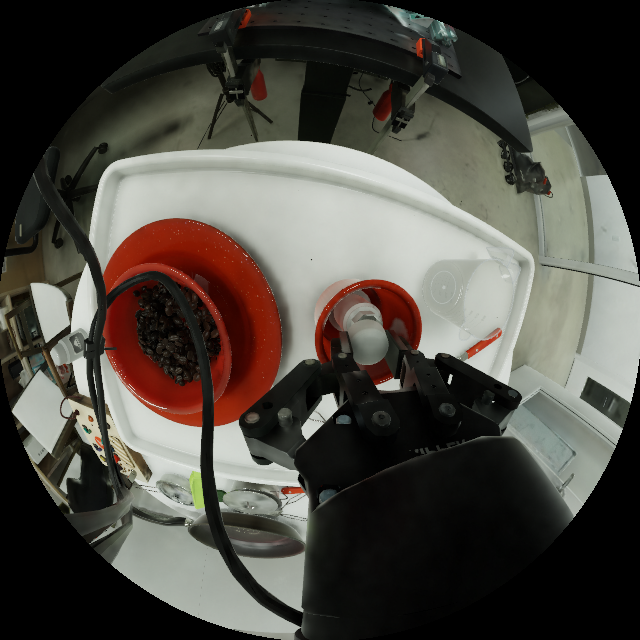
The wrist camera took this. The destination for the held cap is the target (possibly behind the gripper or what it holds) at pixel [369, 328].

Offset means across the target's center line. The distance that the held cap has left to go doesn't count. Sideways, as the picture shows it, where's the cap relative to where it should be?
Too far left
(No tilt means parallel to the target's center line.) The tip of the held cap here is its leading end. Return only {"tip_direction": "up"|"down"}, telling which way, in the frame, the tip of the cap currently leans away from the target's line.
{"tip_direction": "up"}
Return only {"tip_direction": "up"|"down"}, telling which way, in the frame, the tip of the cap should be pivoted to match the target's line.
{"tip_direction": "down"}
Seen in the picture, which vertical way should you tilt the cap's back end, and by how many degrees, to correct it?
Up, 6°
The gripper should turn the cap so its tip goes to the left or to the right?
So the tip goes to the left.
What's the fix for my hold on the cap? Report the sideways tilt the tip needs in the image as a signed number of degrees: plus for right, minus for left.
-7°
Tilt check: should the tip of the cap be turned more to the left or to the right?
left
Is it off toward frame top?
No
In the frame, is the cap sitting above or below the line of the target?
Below
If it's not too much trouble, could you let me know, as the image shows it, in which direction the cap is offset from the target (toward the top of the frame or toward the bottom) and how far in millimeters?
Toward the bottom of the frame, 3.3 mm
